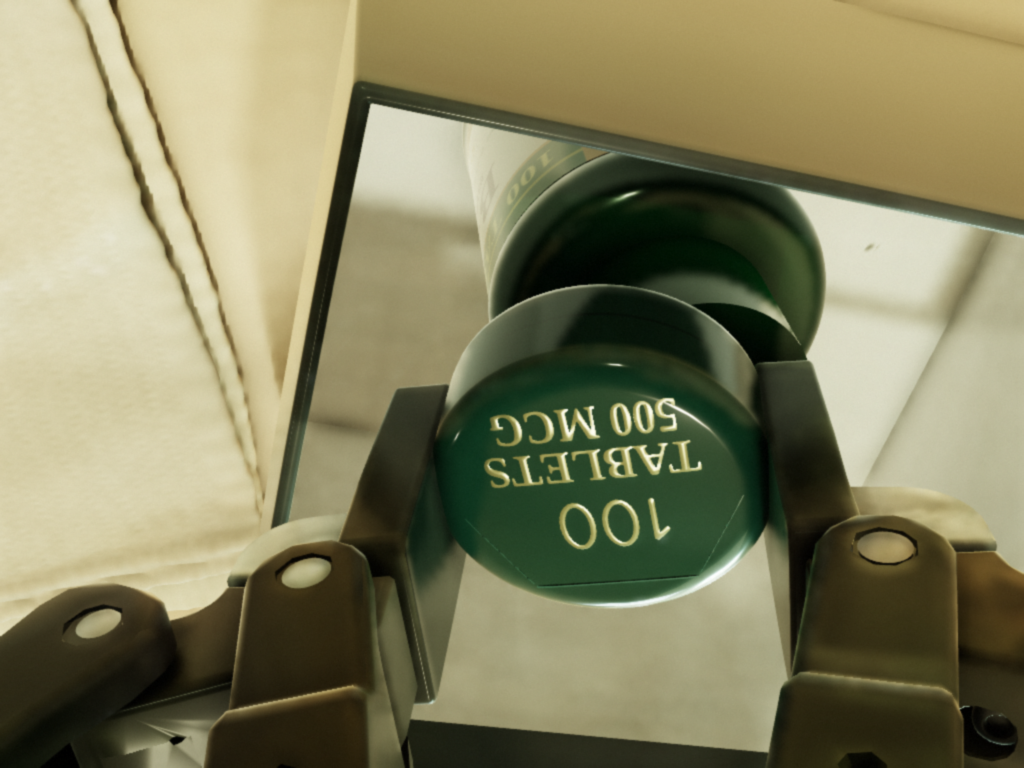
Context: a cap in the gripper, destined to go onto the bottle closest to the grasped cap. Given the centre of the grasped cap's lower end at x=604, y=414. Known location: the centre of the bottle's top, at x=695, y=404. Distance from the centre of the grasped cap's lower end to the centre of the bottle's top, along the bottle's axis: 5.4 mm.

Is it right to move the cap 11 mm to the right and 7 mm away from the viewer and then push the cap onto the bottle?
Not yet. Tilt the cap's back end 12 degrees to the right, pivoting on its leading end. Then make that move, and slide it straight on.
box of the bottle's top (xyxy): [579, 302, 812, 496]
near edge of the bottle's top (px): x=666, y=309
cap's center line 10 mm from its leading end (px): x=601, y=467
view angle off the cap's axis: 39 degrees
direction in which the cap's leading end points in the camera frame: [0.10, -0.60, 0.79]
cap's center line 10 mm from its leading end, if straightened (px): x=618, y=463
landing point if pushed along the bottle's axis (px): x=598, y=390
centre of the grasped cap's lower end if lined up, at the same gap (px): x=705, y=429
